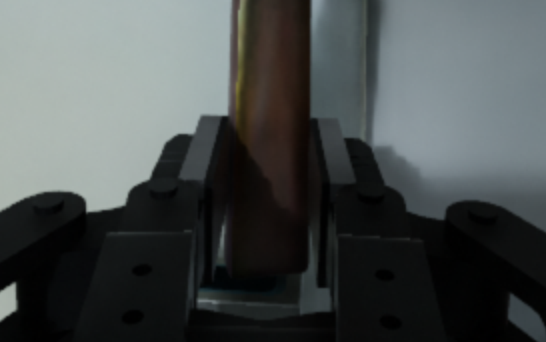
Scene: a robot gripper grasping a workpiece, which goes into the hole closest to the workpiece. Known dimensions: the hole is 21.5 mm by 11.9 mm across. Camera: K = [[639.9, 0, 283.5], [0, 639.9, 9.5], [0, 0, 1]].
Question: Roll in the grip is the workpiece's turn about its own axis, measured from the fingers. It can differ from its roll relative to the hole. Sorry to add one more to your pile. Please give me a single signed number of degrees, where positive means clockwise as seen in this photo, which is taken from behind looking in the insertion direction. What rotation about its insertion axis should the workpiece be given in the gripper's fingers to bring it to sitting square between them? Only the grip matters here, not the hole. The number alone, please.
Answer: 13

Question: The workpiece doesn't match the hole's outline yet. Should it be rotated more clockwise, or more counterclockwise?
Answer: It should be rotated more clockwise.

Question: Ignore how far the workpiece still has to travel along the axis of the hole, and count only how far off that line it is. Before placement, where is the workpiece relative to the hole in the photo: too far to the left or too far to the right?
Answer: It's too far to the right.

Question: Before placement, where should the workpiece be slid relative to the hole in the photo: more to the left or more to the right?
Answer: It should be slid more to the left.
